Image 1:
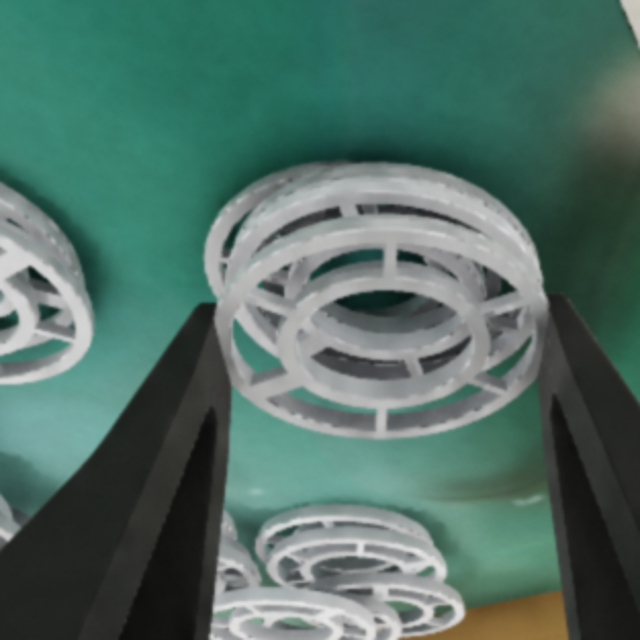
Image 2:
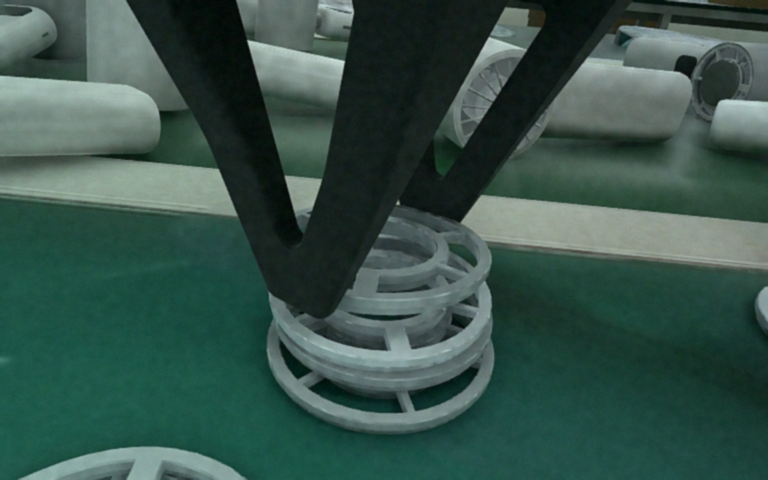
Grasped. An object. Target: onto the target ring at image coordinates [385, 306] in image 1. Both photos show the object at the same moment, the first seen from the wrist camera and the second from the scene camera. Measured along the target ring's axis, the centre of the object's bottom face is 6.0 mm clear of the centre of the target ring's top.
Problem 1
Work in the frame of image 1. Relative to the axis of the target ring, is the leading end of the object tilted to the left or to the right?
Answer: left
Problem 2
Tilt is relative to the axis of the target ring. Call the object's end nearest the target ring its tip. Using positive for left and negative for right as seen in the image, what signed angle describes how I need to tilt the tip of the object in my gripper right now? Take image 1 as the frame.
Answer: -3°
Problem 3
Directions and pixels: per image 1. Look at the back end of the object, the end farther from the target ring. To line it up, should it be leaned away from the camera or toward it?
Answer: Away
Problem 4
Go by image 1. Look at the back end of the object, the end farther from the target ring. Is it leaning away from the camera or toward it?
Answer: Toward it
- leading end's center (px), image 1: [385, 327]
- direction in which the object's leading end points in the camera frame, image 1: [-0.06, -0.71, 0.70]
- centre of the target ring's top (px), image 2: [381, 283]
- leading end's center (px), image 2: [376, 258]
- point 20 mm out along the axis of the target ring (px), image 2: [388, 207]
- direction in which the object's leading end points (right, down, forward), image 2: [-0.07, 0.91, 0.41]
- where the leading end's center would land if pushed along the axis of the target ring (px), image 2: [374, 279]
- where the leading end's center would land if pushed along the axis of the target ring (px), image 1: [387, 297]
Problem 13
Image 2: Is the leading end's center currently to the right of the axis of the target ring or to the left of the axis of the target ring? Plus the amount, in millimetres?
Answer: left, 1.8 mm
